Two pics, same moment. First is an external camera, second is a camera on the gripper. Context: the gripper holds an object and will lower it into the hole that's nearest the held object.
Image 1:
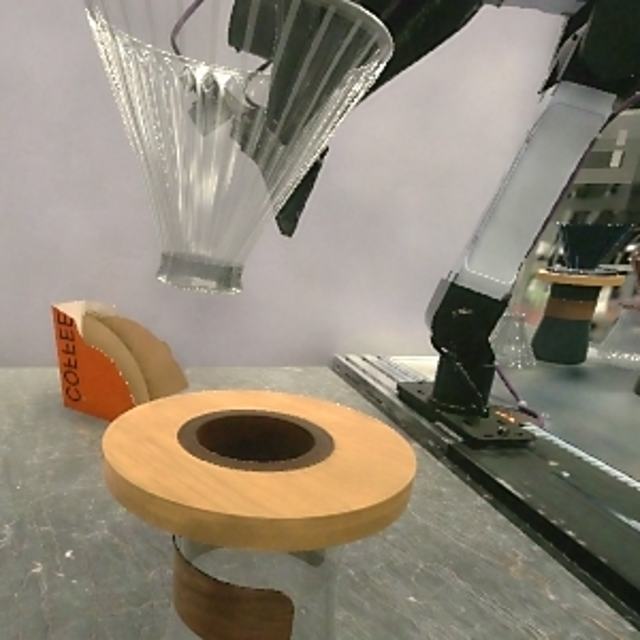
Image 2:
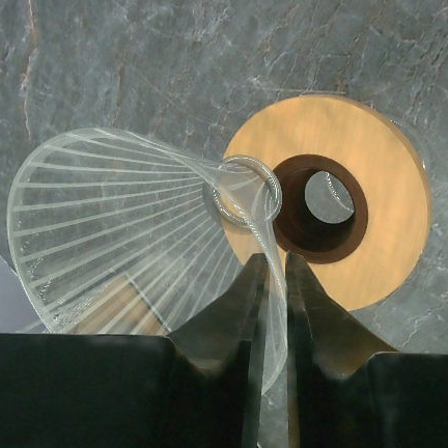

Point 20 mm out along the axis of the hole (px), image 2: (296, 222)
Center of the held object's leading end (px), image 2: (246, 191)
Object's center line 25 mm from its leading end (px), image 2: (219, 215)
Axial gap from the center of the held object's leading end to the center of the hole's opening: 56.2 mm
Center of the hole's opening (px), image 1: (254, 435)
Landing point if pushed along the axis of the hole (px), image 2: (298, 164)
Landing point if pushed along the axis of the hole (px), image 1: (195, 424)
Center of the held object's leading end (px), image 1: (198, 285)
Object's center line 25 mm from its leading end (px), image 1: (209, 215)
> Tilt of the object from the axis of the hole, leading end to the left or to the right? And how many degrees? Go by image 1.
8° left
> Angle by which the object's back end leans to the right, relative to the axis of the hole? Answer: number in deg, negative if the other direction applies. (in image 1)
8
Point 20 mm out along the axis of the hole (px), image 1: (257, 387)
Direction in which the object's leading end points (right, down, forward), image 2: [0.37, -0.42, 0.83]
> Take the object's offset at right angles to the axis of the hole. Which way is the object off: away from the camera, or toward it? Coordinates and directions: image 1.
away
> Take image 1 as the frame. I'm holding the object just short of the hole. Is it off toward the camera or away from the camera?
It's off away from the camera.
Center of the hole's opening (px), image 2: (311, 211)
